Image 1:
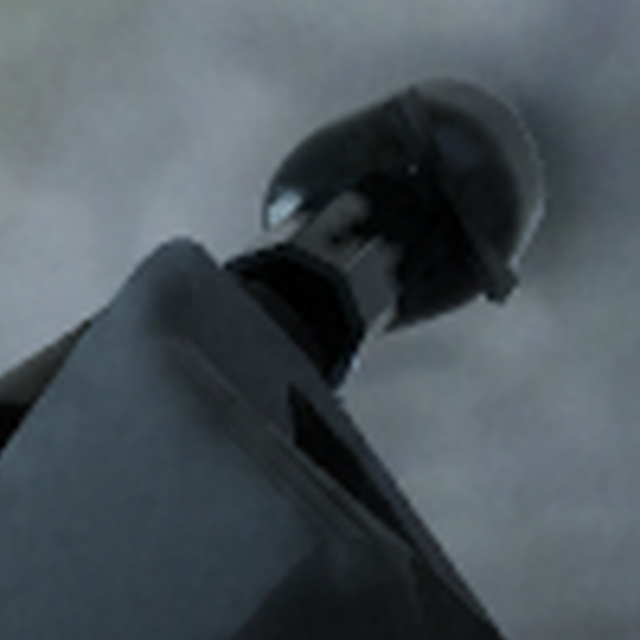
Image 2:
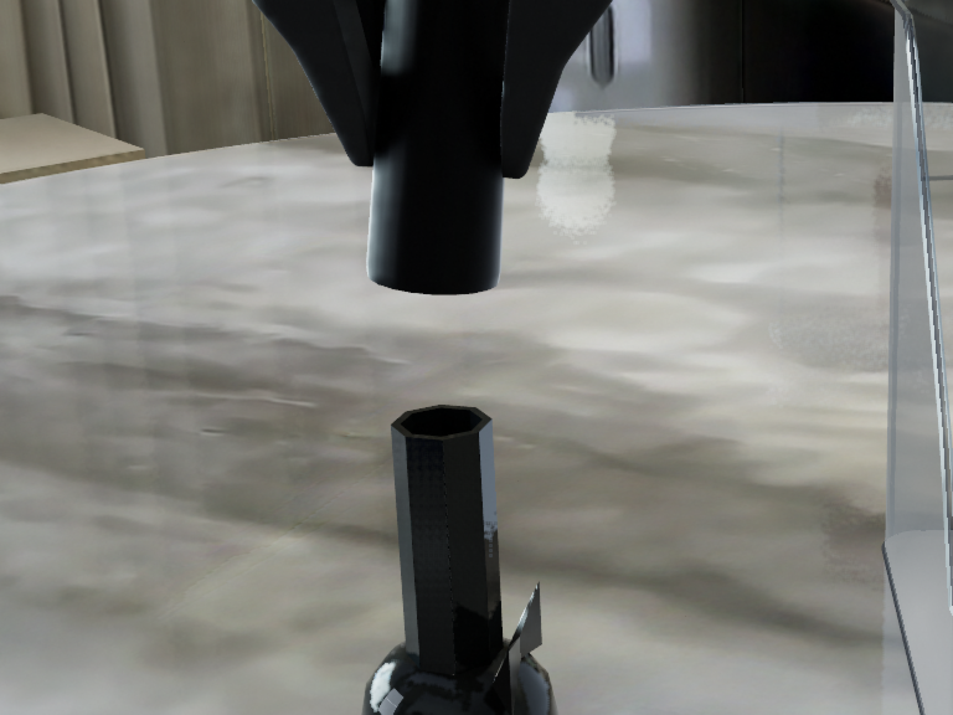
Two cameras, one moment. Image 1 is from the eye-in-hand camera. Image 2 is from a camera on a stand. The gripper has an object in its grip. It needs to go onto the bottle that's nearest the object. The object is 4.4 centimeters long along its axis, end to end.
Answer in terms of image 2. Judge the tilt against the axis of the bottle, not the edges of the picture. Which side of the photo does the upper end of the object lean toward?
The right.

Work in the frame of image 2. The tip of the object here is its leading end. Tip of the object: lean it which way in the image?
Right

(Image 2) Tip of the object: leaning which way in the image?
Left
